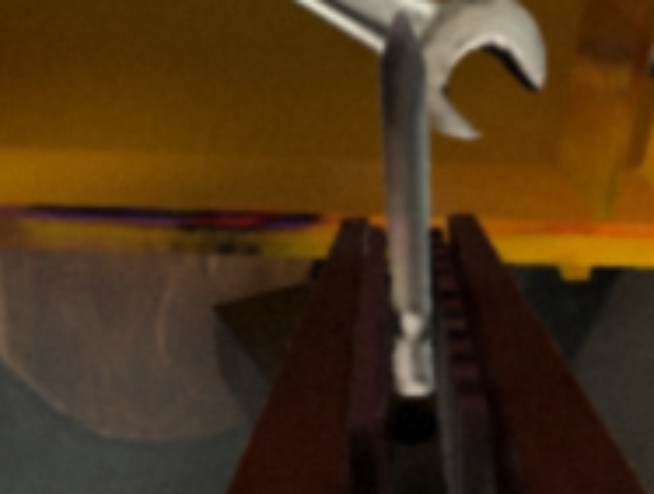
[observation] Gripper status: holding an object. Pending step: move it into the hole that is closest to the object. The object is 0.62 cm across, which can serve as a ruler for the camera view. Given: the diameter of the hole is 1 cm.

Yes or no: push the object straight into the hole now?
No. Tilt the object's rear end 4° right and 11° to the near side, pivoting on its leading end. Then guide it straight in.
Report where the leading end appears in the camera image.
(414, 388)
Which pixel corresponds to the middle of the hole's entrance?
(408, 423)
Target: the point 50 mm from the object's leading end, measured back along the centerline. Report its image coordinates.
(401, 38)
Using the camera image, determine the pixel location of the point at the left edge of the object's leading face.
(394, 388)
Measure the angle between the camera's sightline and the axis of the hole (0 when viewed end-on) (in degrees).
49°
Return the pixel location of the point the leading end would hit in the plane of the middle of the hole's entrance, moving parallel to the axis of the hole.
(412, 424)
